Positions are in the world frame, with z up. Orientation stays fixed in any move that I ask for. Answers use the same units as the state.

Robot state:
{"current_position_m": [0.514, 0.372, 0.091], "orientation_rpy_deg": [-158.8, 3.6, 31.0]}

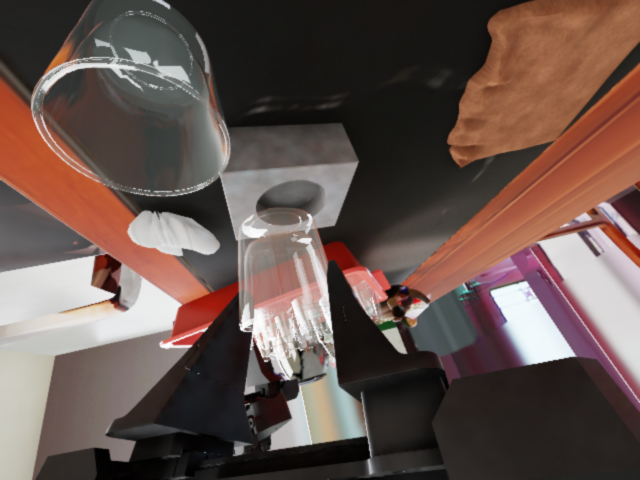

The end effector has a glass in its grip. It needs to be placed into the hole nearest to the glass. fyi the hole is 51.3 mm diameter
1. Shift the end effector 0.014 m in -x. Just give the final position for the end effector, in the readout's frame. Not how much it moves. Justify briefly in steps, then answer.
Now at [0.514, 0.372, 0.091]
Move by [-0.014, 0.000, 0.000]
x: 0.514 - 0.014 = 0.500
y: 0.372 + 0.000 = 0.372
z: 0.091 + 0.000 = 0.091
Final answer: [0.500, 0.372, 0.091]
